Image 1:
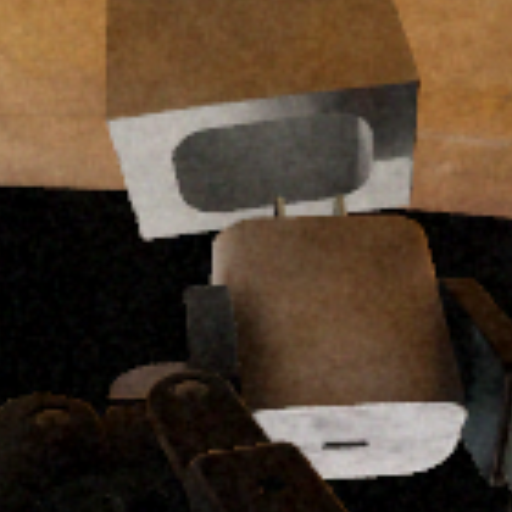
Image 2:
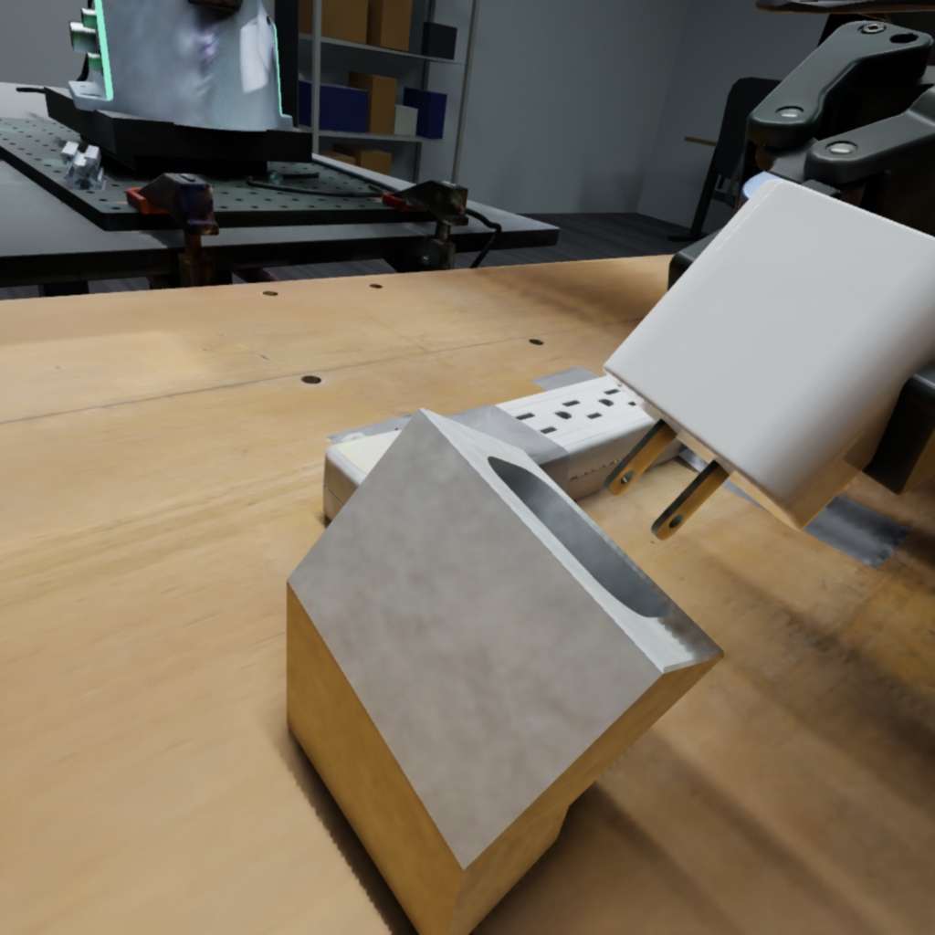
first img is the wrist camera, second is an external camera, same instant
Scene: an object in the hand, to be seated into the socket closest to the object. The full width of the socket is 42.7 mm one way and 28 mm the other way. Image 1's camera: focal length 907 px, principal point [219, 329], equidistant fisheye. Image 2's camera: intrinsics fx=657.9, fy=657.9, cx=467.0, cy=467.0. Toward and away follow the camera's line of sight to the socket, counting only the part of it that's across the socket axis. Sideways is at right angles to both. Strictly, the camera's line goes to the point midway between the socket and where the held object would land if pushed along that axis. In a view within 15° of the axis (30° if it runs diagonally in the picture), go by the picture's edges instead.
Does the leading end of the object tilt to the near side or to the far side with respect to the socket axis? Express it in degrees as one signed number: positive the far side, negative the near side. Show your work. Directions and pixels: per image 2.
If it were straight, the object would be seen about 82° from end-on
It's seen about 86° from end-on
Its tail end leans 86 - 82 = 4° to the far side, so its leading end points to the near side
So: -4
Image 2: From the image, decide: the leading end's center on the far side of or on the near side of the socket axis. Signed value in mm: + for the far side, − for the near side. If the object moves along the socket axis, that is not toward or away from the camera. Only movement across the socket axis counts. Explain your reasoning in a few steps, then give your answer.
Image 2: leading end at [631, 513], socket at [576, 532]
Image 1: leading end at [307, 201], socket at [274, 165]
Let g be the gap along the axis, d the offset away from image 2's camera, and s the offset to the right in image 2
s ≈ 5.0 mm
In image 2 it looks 9.2 mm out along the axis: 0.98 g + 0.21 d = 9.2
In image 1 it looks 8.6 mm out along the axis: 0.75 g - 0.63 d - 0.2 s = 8.6
Solving: g = 10.1 mm, d = -3.2 mm
So: -3.2
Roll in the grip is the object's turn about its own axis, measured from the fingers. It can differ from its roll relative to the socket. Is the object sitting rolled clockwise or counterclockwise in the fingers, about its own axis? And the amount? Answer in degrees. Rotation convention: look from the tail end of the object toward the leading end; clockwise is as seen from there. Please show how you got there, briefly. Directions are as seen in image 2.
Across its leading end, its midline runs from [606, 489] to [659, 539]
Square in the fingers, that would run from [606, 489] to [659, 539]
So it's rolled about 0°
So: 0 deg
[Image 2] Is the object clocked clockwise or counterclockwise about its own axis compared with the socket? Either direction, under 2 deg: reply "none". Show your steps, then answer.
Across its leading end, its midline runs from [606, 489] to [659, 539]
Matched to the socket, that would run from [604, 488] to [660, 540]
So it's rolled about 8° clockwise
So: clockwise
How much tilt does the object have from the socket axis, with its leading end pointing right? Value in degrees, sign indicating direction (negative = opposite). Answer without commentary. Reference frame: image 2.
-1
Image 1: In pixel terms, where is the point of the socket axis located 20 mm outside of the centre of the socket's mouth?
[285, 238]
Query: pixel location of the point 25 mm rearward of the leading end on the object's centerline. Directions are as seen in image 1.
[322, 295]
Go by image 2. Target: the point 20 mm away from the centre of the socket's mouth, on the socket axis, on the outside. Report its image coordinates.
[648, 453]
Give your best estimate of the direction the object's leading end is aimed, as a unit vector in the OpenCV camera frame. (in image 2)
[-0.64, 0.75, 0.18]
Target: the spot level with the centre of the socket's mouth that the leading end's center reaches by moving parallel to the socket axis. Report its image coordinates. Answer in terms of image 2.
[594, 553]
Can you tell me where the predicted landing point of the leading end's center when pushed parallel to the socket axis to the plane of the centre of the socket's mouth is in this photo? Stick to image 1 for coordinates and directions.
[301, 165]
